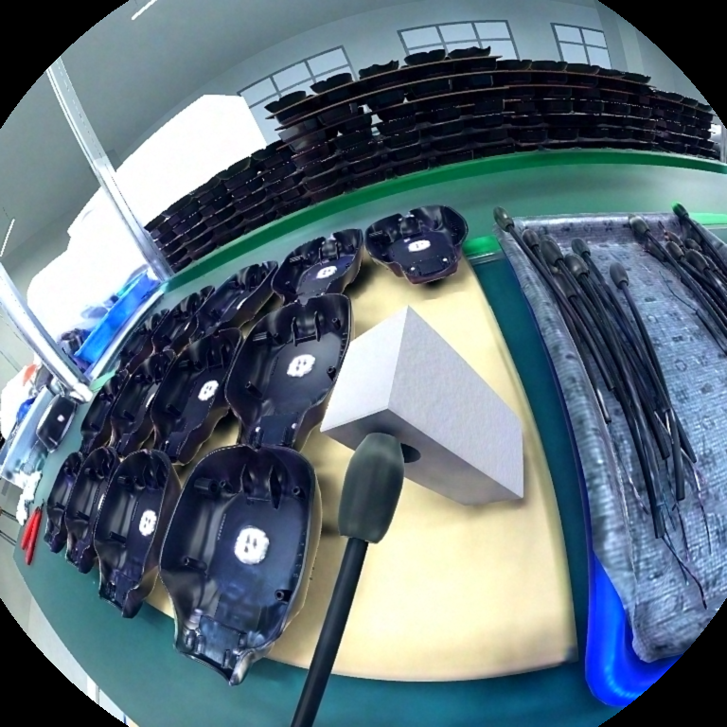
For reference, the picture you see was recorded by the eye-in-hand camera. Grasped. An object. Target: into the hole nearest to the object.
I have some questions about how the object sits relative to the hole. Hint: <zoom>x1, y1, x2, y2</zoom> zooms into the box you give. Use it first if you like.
<zoom>260, 370, 540, 650</zoom>
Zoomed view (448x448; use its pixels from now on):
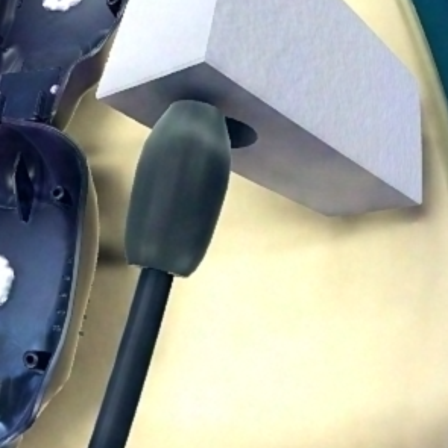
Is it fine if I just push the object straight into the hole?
No. Shift the object 4.0 mm to the right and 10.9 mm away from the viewer. Then guide it straight in.
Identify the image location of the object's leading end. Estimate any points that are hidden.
[197, 112]
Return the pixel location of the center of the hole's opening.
[216, 132]
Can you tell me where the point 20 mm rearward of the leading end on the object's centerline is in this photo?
[170, 228]
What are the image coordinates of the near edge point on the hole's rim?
[220, 115]
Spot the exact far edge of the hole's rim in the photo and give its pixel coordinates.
[212, 146]
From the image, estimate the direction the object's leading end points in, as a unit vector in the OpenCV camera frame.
[0.23, -0.77, 0.60]
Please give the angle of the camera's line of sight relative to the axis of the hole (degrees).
67°
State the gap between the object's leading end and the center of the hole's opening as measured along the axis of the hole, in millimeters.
1.7 mm
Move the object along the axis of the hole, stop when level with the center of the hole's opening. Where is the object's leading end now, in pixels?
[199, 103]
